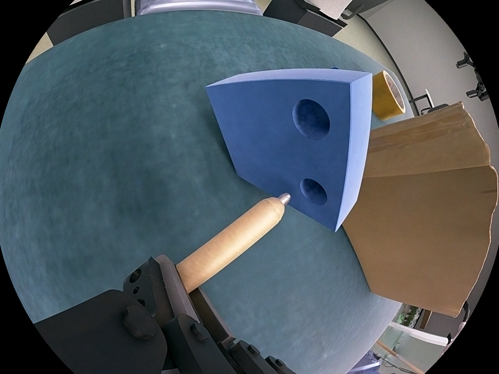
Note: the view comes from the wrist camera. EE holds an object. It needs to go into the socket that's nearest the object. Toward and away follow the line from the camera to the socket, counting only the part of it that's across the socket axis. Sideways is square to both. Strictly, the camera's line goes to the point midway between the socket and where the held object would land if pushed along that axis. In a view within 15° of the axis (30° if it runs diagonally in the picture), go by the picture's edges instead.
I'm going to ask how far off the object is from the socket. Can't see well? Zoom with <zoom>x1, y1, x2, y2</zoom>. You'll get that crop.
<zoom>180, 150, 320, 290</zoom>
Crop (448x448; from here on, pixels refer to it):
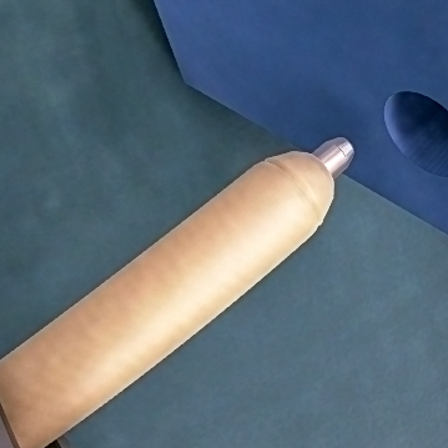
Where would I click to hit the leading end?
(347, 145)
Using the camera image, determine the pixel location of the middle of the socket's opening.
(426, 135)
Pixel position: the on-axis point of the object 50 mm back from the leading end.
(72, 366)
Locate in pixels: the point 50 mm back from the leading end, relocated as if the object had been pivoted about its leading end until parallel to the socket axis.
(80, 380)
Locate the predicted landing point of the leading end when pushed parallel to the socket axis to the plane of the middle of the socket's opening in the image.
(374, 119)
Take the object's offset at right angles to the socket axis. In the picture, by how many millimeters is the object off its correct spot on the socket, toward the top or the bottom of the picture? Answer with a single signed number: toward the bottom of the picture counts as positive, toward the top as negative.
-7.2 mm
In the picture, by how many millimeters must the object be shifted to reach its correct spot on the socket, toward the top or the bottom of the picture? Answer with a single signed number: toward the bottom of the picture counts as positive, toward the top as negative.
+7.2 mm
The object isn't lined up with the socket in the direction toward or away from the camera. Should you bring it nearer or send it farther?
Nearer
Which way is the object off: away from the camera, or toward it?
away
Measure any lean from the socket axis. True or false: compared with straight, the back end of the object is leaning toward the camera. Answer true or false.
false
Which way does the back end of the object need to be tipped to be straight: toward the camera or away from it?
The back end needs to be tipped toward the camera.
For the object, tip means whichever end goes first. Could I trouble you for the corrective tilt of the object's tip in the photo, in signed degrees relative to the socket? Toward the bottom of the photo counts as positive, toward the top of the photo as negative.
-2°
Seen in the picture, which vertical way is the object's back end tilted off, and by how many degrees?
Up, 2°
